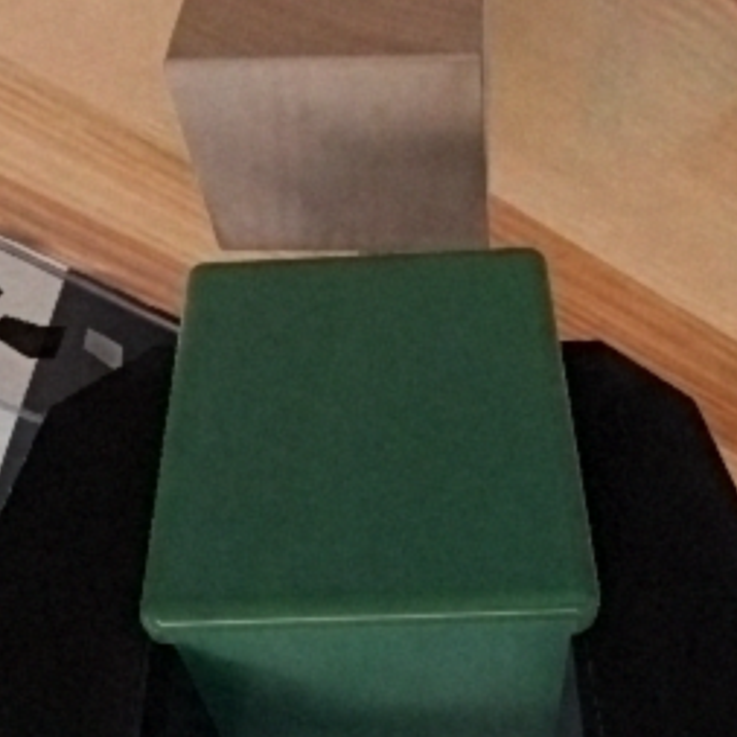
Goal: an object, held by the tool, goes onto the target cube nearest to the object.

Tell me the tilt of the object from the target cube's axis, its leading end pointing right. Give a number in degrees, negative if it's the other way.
-5.1
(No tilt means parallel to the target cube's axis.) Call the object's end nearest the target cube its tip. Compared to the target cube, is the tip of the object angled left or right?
Left.
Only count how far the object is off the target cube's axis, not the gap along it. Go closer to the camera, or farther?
Closer.
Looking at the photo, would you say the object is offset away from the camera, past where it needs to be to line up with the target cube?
Yes
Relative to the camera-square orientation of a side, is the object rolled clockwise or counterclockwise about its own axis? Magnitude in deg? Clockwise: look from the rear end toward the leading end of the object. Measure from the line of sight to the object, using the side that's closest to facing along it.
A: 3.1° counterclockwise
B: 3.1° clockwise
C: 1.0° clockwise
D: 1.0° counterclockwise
A
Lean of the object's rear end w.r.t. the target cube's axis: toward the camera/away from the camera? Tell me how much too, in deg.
1.9° toward
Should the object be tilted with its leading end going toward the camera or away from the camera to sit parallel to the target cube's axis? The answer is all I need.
Toward
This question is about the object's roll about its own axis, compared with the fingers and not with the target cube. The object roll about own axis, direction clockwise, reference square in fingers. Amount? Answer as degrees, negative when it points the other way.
0.1
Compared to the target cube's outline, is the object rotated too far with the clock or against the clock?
with
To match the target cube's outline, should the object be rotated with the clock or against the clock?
against
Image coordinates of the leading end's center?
(376, 350)
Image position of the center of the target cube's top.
(337, 169)
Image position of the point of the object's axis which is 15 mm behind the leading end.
(378, 515)
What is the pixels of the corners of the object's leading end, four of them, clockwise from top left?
(185, 256), (546, 238), (533, 428), (238, 440)
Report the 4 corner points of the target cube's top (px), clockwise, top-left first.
(158, 65), (483, 60), (490, 258), (218, 256)
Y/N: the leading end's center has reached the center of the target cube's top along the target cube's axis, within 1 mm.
No
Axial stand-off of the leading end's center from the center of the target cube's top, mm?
19.0 mm
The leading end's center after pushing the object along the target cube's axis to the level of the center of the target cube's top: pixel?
(390, 186)
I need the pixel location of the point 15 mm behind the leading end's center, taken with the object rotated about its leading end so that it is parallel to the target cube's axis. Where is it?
(361, 516)
